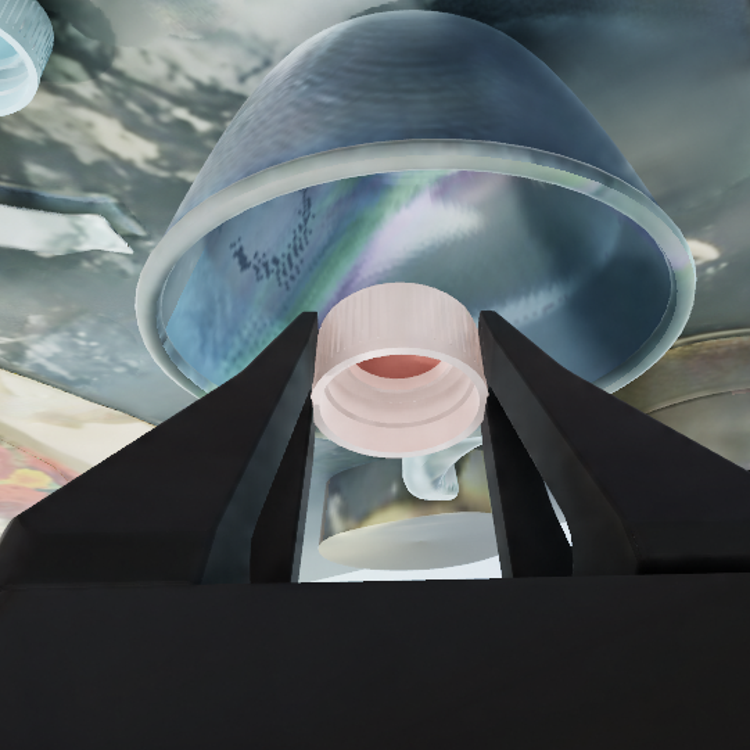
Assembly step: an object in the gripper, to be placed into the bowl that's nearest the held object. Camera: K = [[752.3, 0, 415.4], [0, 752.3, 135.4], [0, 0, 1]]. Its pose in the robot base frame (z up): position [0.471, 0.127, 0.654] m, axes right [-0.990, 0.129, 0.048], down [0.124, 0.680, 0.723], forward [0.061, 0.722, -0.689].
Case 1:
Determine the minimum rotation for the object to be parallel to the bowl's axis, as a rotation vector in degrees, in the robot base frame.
[-11, 1, 0]
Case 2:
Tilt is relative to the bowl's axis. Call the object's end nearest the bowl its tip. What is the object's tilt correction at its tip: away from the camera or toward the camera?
The tip needs 11.4° toward the camera.
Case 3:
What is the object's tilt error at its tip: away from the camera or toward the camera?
The tip is off by 11.4° away from the camera.
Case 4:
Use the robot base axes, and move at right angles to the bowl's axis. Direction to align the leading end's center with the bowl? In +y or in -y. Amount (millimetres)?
+y, 8.0 mm
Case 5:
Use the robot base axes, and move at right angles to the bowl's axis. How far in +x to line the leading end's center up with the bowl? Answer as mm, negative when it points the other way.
-3.3
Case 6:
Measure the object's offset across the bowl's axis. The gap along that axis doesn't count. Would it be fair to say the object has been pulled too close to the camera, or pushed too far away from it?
pulled
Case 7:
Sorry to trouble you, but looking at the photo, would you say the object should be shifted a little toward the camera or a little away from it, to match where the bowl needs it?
away
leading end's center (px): [397, 334]
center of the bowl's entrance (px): [419, 338]
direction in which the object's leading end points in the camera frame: [-0.04, -0.57, 0.82]
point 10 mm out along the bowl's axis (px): [422, 385]
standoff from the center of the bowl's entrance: 2.9 mm
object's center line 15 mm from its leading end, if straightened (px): [400, 410]
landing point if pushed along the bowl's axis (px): [397, 320]
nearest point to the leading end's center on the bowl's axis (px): [420, 352]
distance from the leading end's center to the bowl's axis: 8.6 mm
